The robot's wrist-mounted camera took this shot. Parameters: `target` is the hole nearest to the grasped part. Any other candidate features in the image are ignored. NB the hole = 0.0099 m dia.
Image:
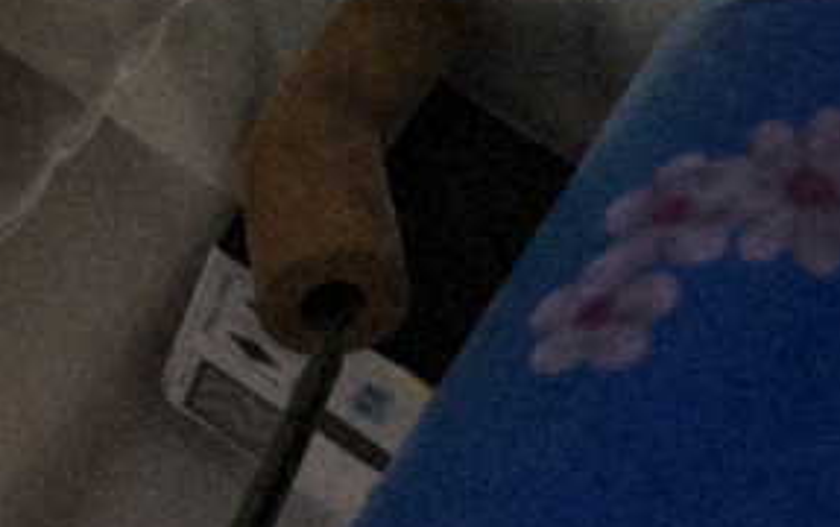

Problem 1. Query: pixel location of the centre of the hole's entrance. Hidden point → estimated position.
(333, 305)
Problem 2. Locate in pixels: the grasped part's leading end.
(347, 313)
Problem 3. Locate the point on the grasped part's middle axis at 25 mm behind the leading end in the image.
(309, 397)
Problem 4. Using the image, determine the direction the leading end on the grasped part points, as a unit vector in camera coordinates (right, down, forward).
[0.32, -0.45, 0.84]
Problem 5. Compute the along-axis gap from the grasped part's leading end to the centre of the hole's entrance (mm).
7
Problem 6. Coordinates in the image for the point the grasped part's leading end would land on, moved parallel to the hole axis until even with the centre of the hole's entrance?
(340, 276)
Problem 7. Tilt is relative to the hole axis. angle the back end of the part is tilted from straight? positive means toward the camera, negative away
+24°
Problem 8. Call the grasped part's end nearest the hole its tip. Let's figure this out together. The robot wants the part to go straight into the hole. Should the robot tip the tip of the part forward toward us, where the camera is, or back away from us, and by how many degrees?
Forward toward us, 24 degrees.
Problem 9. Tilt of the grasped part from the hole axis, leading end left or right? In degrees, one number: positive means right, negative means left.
15
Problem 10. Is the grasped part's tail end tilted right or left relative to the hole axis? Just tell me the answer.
left
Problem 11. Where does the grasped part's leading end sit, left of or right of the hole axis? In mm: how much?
2 mm right
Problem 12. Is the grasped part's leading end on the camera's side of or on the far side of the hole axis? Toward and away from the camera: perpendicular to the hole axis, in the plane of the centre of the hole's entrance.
camera's side
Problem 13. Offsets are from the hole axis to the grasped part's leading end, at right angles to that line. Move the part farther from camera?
Yes
